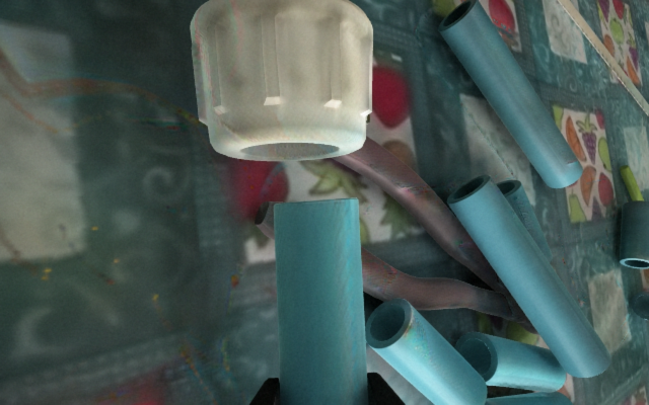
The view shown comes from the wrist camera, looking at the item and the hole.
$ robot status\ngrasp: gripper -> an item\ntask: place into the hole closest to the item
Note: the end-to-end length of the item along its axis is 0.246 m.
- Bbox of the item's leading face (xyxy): [273, 195, 358, 201]
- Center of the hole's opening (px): [290, 151]
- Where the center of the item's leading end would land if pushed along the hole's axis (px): [314, 155]
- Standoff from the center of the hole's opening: 0.0109 m
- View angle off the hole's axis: 81°
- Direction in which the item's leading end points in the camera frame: [-0.04, -1.00, 0.05]
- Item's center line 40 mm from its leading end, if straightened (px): [322, 362]
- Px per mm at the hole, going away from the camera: 0.7
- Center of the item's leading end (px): [315, 199]

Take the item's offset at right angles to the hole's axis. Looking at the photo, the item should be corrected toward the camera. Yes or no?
Yes
